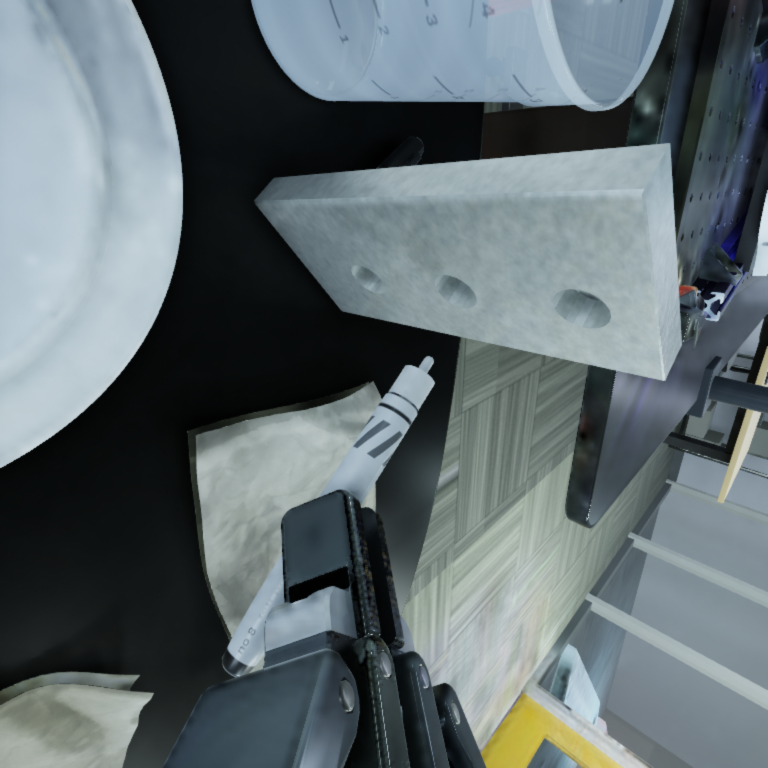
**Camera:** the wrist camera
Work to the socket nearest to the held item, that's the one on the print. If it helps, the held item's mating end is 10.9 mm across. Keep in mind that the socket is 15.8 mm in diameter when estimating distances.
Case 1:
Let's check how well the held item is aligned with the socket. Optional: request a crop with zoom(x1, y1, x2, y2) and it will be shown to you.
zoom(290, 220, 530, 460)
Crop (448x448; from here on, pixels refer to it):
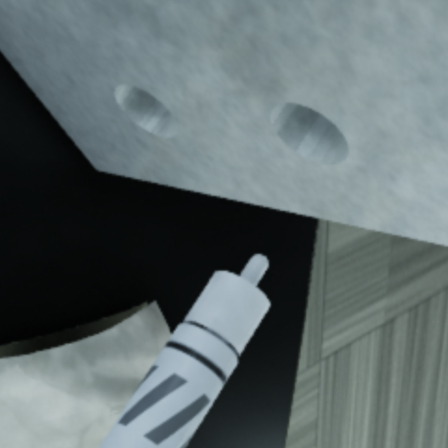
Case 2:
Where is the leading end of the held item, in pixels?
(263, 256)
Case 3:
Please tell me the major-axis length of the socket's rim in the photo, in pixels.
88
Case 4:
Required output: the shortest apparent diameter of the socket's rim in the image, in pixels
45
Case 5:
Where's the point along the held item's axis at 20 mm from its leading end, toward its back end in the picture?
(203, 350)
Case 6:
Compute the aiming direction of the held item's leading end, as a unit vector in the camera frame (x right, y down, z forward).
[0.53, -0.80, 0.27]
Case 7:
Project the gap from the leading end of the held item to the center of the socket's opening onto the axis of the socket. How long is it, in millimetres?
23.3 mm
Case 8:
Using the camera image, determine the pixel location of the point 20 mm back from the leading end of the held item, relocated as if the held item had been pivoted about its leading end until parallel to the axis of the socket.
(202, 350)
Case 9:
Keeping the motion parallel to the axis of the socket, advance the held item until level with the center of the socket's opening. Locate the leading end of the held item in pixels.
(329, 155)
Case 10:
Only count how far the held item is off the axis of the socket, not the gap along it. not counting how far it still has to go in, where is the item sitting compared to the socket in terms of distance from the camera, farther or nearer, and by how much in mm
farther, 2.3 mm
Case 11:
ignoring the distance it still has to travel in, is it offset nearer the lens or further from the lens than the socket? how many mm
further from the lens, 2.3 mm
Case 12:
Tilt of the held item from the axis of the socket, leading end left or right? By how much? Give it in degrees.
0°
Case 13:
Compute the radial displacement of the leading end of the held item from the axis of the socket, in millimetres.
5.6
